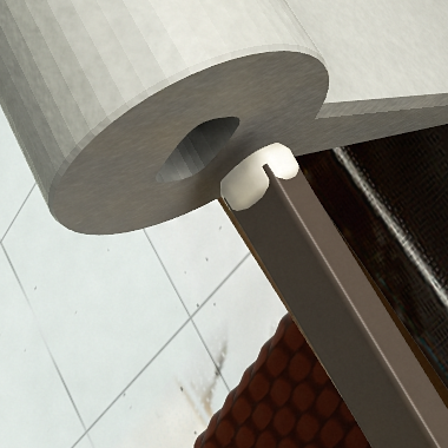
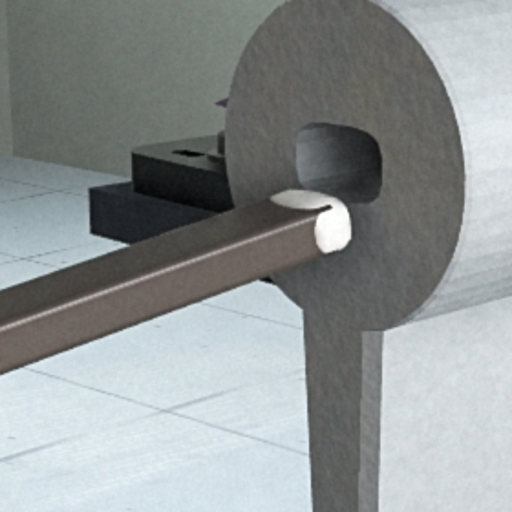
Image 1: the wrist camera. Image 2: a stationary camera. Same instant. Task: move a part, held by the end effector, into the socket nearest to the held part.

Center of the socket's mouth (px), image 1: (197, 150)
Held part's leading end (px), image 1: (247, 160)
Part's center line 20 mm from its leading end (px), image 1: (347, 327)
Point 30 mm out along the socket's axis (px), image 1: (344, 412)
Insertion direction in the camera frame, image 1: [-0.47, -0.79, 0.38]
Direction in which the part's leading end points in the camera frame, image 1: [-0.51, -0.84, 0.20]
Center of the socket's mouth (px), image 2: (338, 163)
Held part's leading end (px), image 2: (326, 215)
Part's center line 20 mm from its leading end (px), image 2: (145, 280)
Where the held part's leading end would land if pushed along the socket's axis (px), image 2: (348, 210)
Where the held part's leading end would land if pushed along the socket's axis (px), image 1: (234, 138)
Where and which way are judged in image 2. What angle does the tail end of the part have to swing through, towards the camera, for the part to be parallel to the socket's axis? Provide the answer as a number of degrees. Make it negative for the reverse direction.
9
